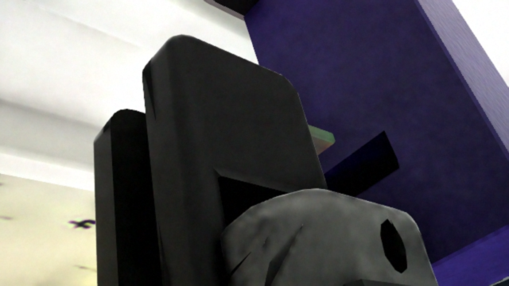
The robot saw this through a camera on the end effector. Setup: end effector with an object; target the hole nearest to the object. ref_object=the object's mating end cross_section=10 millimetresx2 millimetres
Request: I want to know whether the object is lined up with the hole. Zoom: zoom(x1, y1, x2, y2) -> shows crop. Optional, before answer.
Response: zoom(270, 40, 460, 230)
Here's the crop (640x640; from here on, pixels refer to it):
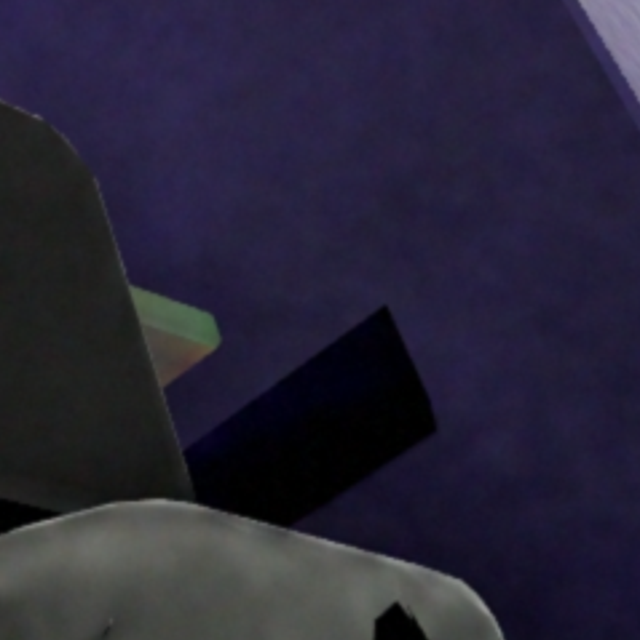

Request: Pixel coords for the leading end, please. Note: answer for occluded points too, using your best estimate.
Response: (147, 383)

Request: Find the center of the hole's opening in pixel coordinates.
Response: (294, 445)

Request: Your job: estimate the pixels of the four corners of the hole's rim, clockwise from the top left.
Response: (166, 463), (386, 303), (442, 426), (207, 581)

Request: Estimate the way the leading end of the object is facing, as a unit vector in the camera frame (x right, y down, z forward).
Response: [0.74, 0.22, 0.63]

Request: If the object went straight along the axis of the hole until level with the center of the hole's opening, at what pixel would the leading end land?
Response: (210, 403)

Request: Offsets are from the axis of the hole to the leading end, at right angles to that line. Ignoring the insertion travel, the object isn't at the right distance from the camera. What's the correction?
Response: Bring it closer to the camera.

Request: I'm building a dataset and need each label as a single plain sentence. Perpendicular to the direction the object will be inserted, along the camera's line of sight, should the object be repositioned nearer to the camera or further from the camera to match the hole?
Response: It should be repositioned nearer to the camera.
